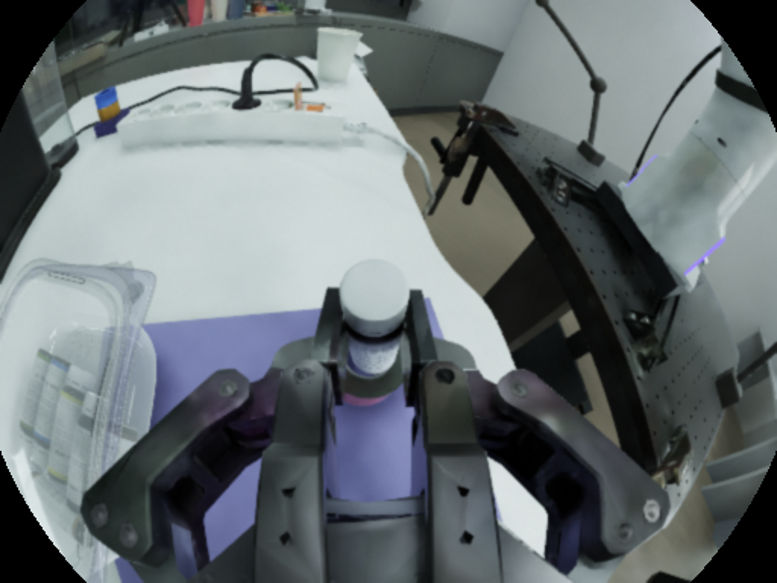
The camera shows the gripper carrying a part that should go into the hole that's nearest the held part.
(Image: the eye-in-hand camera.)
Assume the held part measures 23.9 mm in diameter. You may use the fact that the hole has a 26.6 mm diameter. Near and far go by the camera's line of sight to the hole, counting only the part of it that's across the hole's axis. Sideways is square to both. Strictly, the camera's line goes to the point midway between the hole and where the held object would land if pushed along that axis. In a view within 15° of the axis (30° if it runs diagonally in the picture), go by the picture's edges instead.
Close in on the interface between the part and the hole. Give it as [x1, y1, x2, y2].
[340, 260, 500, 420]
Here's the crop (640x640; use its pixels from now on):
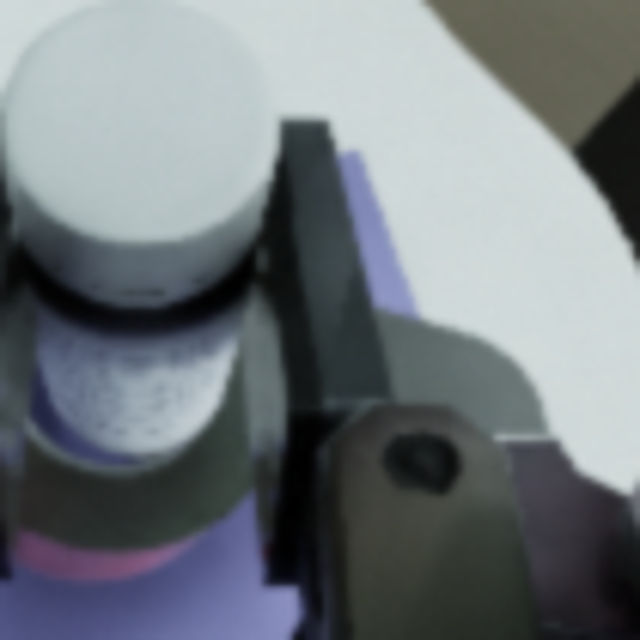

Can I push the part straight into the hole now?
No. Swing the part's back end 7 degrees to the right and 11 degrees further from the camera, pivoting on its lower end. Shift the part 0.3 cm to the left. Then slide it straight in.

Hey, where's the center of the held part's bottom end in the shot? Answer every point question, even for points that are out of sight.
(136, 374)

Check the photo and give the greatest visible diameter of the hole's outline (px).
192

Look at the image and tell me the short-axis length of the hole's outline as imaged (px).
172

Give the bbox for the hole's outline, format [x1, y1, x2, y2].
[15, 288, 202, 464]

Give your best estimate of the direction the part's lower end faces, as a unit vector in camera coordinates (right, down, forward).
[-0.05, 0.45, 0.89]

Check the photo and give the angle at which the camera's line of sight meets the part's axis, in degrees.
14

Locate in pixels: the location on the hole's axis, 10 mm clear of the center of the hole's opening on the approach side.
(123, 346)

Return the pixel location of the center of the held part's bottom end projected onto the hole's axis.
(116, 360)

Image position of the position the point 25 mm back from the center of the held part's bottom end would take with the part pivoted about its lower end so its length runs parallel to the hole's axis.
(176, 300)

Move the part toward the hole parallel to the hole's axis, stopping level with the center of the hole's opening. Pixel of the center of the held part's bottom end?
(129, 386)
